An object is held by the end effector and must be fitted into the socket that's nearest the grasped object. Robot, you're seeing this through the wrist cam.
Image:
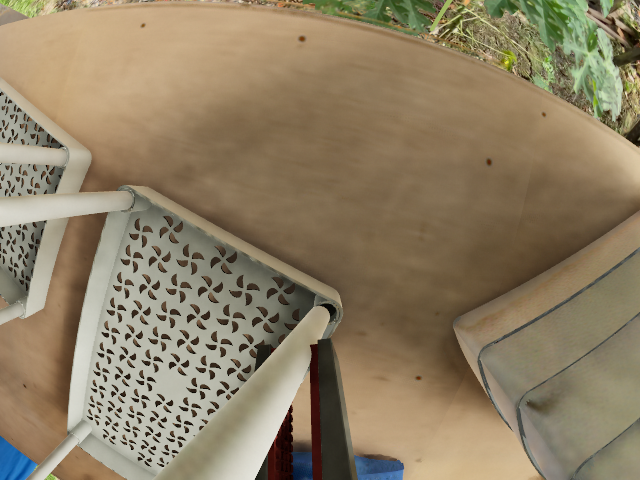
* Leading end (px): (319, 316)
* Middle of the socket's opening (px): (326, 313)
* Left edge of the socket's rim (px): (315, 312)
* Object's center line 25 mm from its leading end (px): (313, 325)
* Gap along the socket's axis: 9.6 mm
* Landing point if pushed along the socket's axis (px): (319, 310)
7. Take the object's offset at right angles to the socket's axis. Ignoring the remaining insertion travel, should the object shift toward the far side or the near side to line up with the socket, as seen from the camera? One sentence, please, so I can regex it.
It should shift toward the far side.
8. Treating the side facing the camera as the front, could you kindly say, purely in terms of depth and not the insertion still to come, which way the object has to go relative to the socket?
Toward the back
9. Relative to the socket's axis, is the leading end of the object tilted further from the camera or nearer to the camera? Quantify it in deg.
11° further
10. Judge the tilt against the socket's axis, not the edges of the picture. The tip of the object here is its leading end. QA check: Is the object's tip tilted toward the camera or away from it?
The tip is tilted 11° away from the camera.
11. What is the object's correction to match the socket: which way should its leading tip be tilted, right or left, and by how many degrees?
Left, 5 degrees
